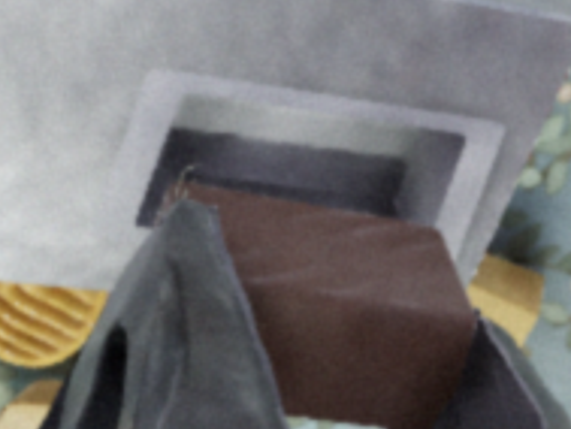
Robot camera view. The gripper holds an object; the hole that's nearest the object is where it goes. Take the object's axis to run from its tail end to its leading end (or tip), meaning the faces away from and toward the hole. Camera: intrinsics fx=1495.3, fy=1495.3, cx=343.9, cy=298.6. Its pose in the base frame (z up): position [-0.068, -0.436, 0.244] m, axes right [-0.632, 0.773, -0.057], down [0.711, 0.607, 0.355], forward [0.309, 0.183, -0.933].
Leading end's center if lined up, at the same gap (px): (327, 235)
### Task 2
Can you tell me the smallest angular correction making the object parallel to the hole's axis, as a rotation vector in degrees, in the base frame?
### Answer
[-7, 2, 0]
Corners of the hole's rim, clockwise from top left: (175, 89), (476, 135), (422, 259), (134, 226)
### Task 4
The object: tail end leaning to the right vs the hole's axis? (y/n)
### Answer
No
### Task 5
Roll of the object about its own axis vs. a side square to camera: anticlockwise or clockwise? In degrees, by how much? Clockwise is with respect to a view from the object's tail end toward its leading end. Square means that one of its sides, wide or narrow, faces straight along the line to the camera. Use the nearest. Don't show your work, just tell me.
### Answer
29° clockwise
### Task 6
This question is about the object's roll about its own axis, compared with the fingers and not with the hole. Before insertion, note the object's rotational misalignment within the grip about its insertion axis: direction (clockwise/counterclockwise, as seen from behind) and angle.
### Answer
Counterclockwise, 14°
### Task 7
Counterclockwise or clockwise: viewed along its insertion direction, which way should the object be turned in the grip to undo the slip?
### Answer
It should be turned clockwise in the grip.
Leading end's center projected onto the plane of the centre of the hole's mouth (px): (269, 195)
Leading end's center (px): (289, 251)
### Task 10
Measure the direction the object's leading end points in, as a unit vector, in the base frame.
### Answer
[-0.05, -0.33, -0.94]
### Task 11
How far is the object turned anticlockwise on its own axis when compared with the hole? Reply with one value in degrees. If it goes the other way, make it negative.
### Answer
0
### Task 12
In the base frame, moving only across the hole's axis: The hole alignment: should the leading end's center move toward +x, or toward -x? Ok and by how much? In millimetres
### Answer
4.1 mm -x
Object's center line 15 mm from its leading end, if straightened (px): (318, 336)
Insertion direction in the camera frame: [-0.24, -0.64, 0.73]
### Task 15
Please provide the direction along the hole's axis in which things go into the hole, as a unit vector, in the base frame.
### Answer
[-0.08, -0.44, -0.89]
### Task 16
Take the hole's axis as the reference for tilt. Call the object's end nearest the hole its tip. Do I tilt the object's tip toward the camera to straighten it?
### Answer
Yes.
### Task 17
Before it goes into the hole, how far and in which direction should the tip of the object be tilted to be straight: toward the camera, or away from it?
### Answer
7° toward the camera
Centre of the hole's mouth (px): (306, 180)
